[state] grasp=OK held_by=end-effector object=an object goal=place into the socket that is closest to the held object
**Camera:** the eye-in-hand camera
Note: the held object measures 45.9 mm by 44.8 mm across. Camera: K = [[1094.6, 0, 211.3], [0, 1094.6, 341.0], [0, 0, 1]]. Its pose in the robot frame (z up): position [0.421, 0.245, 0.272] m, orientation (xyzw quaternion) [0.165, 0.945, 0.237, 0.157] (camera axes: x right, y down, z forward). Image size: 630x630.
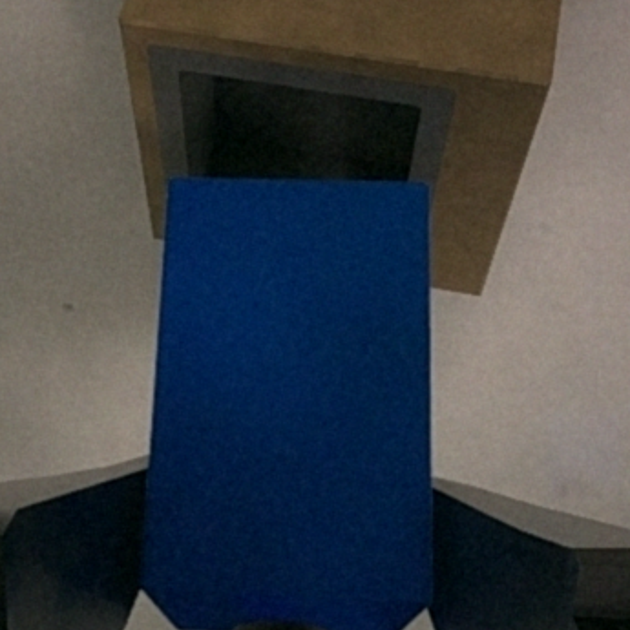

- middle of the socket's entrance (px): (294, 166)
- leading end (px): (296, 231)
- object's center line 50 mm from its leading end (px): (288, 492)
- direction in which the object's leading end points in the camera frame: [0.05, -0.95, 0.30]
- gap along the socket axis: 18.7 mm
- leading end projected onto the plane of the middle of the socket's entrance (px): (314, 155)
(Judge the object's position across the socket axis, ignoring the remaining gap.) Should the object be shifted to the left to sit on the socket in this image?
Yes
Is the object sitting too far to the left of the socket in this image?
No
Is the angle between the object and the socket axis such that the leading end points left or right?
left
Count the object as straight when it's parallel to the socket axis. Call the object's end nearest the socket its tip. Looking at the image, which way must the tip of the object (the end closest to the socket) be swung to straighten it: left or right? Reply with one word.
right
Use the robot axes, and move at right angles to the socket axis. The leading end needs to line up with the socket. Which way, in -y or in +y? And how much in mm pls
+y, 1.6 mm
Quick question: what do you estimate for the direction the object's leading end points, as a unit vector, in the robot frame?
[-0.16, -0.66, -0.74]
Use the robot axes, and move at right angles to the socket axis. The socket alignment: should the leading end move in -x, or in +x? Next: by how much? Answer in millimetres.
+x, 5.3 mm
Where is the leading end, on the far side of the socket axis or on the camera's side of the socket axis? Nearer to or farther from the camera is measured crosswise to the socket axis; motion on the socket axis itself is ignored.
camera's side
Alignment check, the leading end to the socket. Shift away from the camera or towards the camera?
away
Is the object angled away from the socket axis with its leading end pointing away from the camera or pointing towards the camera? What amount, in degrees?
towards, 10.4°
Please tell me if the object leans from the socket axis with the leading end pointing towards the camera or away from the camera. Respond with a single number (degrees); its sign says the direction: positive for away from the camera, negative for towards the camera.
-10.4
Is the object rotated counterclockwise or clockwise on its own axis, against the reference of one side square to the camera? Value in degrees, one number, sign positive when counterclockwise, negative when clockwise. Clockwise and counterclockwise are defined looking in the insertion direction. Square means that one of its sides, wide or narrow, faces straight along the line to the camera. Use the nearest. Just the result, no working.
0.1
